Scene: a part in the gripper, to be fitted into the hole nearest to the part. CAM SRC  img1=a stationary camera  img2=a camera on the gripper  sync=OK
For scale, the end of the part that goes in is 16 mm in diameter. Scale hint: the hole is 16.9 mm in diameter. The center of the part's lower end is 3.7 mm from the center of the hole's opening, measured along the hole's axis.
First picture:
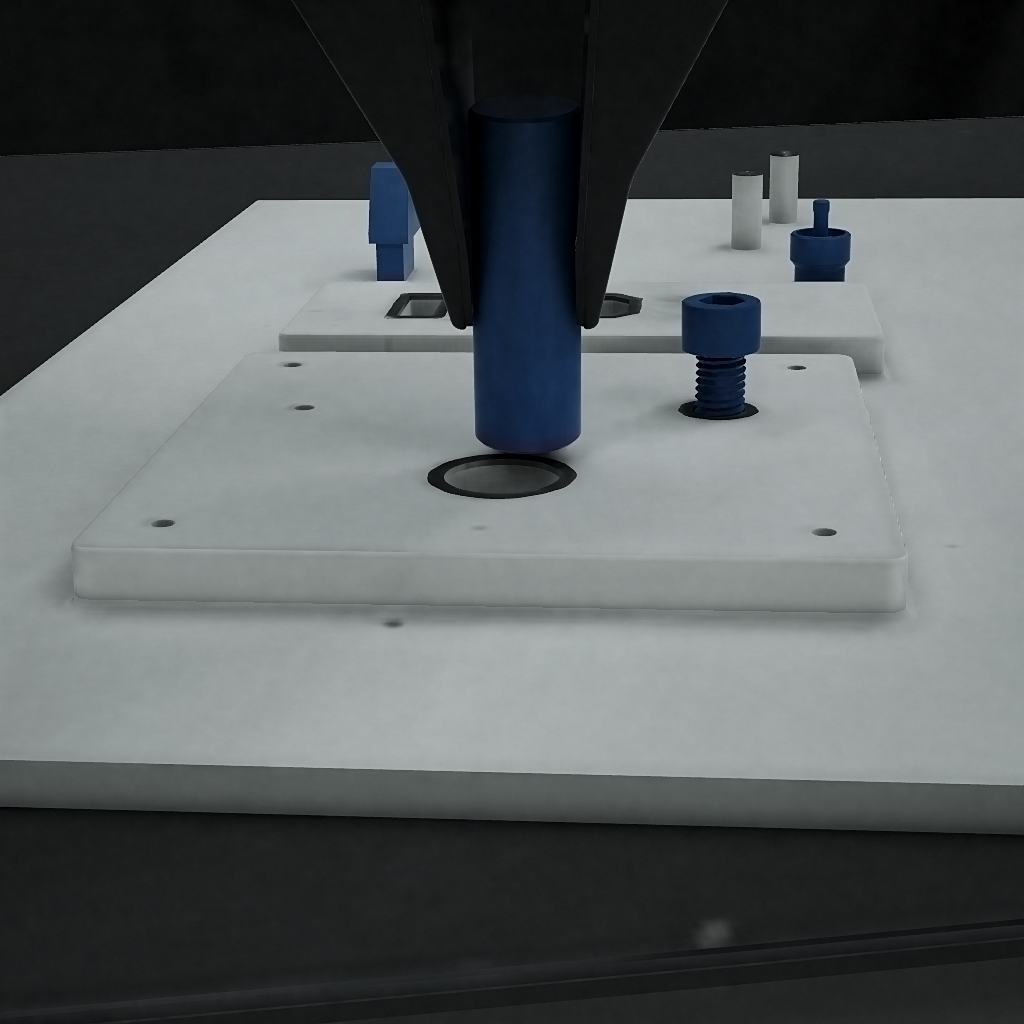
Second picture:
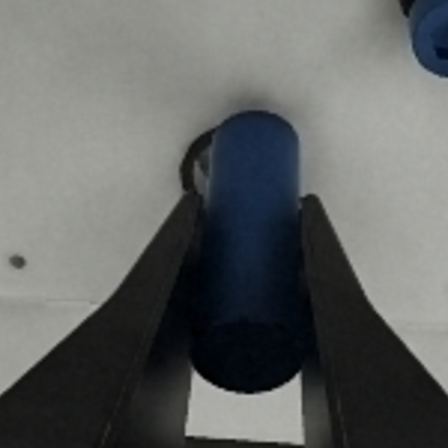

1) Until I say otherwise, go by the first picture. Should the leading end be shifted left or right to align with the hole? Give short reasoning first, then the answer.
Leading end at [528, 434], hole at [502, 475]
Gap along the axis ≈ 3.7 mm
Pushed straight in, it lands at [528, 458]
Its miss has a component of 26.9 px right
Scale that way ≈ 6.7 px/mm
Offset = 26.9 / 6.7 = 4.0 mm
Answer: Left

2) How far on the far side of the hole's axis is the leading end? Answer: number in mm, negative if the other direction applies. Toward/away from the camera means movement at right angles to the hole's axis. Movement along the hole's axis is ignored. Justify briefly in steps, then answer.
The first picture: leading end at [528, 434], hole at [502, 475]
The second picture: leading end at [255, 146], hole at [237, 177]
Let g be the gap along the axis, d the offset away from the first picture's camera, and s the offset to the right in the first picture
s ≈ 4.0 mm
In the first picture it looks 6.1 mm out along the axis: 0.96 g + 0.29 d = 6.1
In the second picture it looks -6.0 mm out along the axis: 0.51 g - 0.85 d - 0.13 s = -6.0
Solving: g = 3.7 mm, d = 8.7 mm
Answer: 8.7

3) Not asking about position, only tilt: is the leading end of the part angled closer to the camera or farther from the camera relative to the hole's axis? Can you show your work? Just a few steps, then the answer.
If it were straight, the part would be seen about 74° from end-on
It's seen about 68° from end-on
Its back end leans 74 - 68 = 6° closer to the camera, so its leading end points farther from the camera
Answer: Farther
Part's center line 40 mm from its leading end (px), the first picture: [522, 174]
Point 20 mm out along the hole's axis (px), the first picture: [499, 342]
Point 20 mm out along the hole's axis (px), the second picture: [231, 237]
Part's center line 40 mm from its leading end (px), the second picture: [245, 305]
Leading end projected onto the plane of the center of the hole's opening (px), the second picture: [256, 136]
